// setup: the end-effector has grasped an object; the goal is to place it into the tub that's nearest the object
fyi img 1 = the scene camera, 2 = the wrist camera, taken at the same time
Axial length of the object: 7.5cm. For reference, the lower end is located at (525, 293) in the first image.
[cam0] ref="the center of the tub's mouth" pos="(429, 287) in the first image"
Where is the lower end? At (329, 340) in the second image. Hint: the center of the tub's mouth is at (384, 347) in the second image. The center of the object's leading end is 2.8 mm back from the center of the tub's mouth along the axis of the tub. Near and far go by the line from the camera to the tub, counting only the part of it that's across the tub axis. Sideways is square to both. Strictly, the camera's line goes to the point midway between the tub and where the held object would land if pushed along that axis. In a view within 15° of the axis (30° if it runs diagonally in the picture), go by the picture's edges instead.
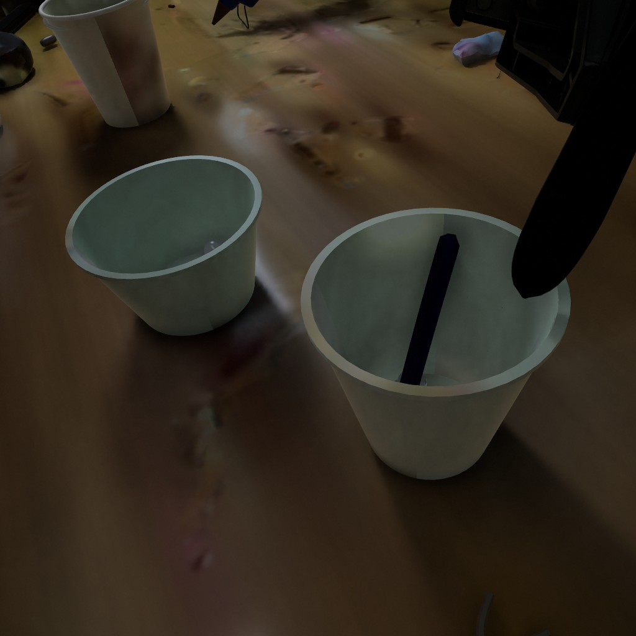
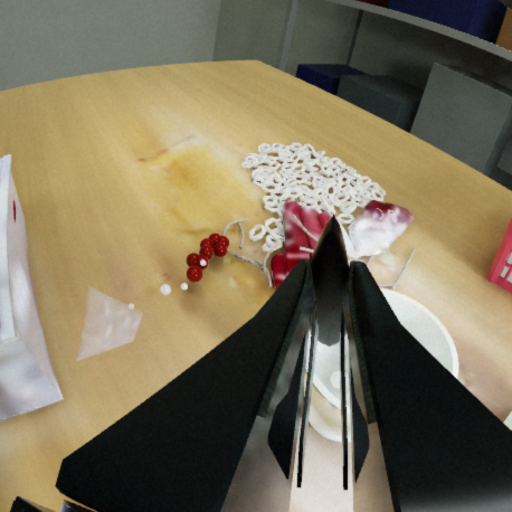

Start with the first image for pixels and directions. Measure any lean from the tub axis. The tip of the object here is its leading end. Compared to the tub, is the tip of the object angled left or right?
Left.

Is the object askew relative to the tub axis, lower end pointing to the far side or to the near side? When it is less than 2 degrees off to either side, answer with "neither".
Near side

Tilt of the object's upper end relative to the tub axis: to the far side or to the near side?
Far side

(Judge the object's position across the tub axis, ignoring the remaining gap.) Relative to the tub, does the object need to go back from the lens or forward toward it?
Back from the lens, 1.6 mm.

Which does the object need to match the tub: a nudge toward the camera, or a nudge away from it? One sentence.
It needs a nudge away from the camera.

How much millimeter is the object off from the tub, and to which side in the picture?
25.3 mm to the right

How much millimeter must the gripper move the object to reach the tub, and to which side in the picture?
25.3 mm to the left

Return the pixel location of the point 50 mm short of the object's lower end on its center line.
(619, 105)

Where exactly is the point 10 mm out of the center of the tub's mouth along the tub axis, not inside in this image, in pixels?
(430, 261)

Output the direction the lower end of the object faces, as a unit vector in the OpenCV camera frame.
[-0.15, 0.75, 0.65]

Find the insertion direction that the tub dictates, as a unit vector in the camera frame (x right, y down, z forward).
[0.13, 0.67, 0.73]

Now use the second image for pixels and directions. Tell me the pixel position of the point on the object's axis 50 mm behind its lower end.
(328, 278)

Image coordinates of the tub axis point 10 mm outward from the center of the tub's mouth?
(392, 335)

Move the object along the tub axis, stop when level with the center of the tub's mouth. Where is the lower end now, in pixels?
(327, 343)

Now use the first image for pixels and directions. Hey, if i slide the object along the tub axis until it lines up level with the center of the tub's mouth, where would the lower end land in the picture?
(523, 300)

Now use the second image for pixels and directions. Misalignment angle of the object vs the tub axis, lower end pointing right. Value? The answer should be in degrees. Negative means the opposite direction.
6

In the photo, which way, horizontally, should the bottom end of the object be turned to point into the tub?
Left
